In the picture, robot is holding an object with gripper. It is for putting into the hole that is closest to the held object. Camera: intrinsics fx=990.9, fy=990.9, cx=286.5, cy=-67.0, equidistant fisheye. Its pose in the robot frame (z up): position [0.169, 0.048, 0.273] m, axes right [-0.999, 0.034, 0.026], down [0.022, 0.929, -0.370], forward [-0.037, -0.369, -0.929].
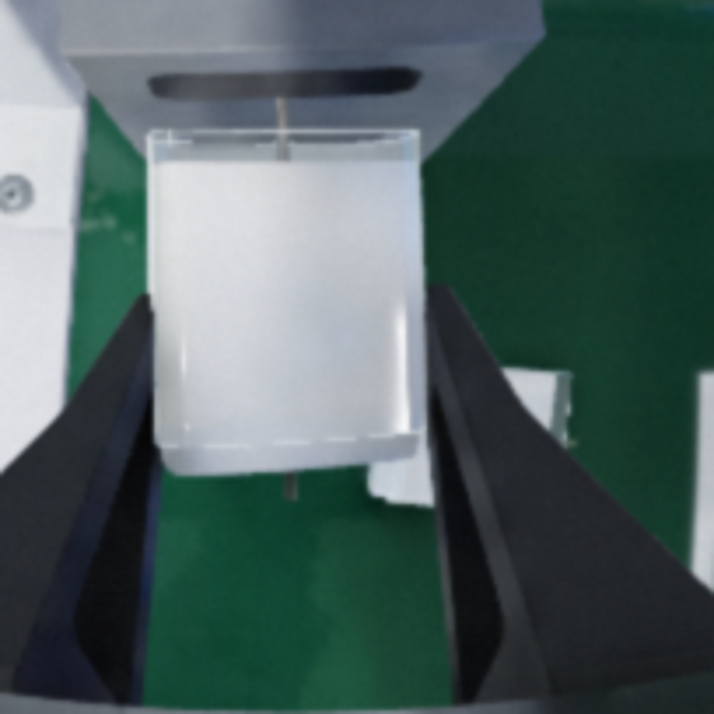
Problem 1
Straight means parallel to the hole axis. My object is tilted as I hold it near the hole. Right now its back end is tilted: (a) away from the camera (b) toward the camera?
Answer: a
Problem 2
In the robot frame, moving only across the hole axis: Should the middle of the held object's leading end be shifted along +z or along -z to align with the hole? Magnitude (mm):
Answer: Unclear from this view: probably between 10.0 mm -z and 1.0 mm +z. A closer look or another angle would help.
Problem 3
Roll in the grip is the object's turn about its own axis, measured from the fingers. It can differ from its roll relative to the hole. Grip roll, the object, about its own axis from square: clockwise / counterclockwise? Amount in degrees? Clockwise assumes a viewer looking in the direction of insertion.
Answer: 15 deg clockwise
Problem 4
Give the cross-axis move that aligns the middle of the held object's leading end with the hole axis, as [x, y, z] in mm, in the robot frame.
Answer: [-0.6, 0.0, -1.6]
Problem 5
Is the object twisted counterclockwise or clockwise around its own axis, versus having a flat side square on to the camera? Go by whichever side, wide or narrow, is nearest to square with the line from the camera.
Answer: Clockwise
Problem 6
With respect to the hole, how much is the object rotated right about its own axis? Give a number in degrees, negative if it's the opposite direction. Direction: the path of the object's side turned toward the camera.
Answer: +12
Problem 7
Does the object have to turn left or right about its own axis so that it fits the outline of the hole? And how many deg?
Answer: 12 deg left
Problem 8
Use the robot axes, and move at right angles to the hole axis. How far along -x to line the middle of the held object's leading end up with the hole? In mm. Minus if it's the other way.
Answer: +0.6
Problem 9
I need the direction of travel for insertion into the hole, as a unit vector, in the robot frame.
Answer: [0.00, -1.00, 0.00]
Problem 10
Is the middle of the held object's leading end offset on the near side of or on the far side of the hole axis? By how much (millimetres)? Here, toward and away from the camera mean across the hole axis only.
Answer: Hard to tell from this view: probably between 5.0 mm to the near side and 6.0 mm to the far side. A closer look or another angle would help.
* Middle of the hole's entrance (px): (284, 85)
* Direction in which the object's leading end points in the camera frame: [-0.02, -0.95, 0.32]
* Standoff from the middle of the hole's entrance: 2.3 mm
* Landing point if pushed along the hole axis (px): (281, 83)
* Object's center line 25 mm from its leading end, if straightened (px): (287, 255)
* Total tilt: 3 deg
